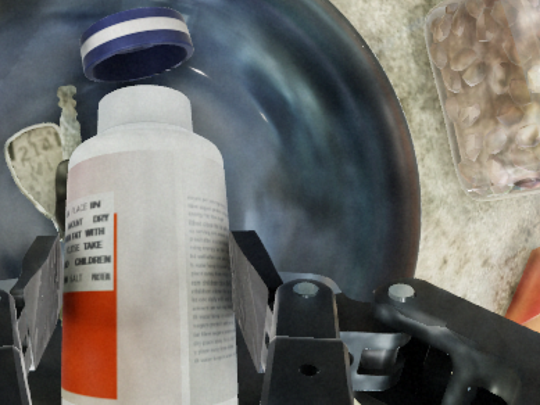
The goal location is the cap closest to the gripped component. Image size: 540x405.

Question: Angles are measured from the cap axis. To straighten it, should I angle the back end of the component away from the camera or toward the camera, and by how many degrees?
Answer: Away from the camera, 15.8 degrees
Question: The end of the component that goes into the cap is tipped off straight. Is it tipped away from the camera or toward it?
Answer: away
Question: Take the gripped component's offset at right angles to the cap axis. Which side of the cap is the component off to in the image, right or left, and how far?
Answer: Left, 2 mm
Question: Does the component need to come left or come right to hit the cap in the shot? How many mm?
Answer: Right, 2 mm
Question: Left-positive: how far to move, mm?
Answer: -2 mm
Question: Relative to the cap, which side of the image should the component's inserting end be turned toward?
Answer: Left
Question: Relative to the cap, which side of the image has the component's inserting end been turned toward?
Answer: Right
